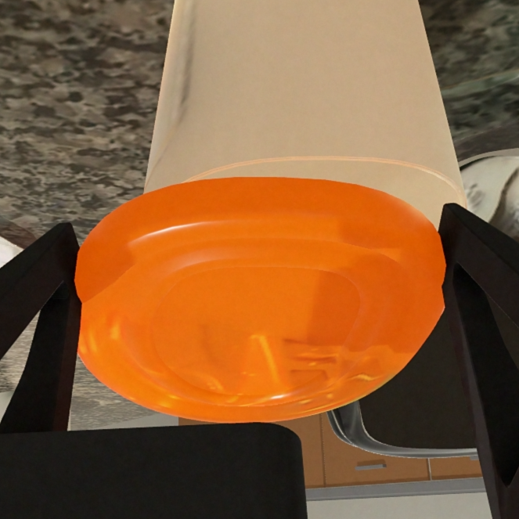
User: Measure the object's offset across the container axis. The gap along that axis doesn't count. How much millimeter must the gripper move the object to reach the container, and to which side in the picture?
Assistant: 12.8 mm to the right
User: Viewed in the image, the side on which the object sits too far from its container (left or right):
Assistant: Left
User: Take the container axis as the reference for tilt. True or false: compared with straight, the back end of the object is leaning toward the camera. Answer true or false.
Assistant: true
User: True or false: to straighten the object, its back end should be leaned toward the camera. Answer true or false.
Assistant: false
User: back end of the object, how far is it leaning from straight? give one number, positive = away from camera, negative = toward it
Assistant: -11°
